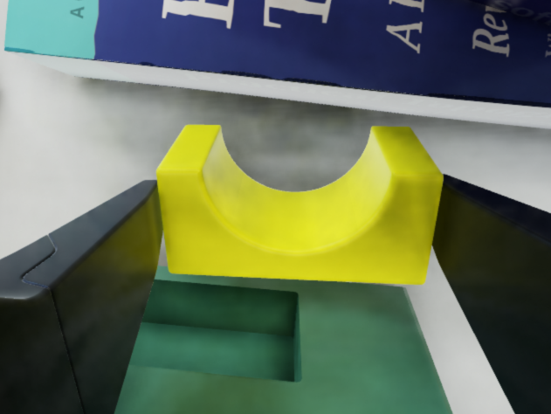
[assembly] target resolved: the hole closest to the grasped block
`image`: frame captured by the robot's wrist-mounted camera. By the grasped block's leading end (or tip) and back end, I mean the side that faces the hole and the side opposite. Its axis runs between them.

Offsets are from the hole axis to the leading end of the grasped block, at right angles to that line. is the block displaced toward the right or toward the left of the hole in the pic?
toward the right
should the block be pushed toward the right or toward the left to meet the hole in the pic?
toward the left
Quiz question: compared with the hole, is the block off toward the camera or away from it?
Away from it
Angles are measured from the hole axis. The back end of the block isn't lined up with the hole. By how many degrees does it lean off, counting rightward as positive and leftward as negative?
-4°
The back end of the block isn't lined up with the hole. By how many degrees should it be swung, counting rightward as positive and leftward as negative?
+4°
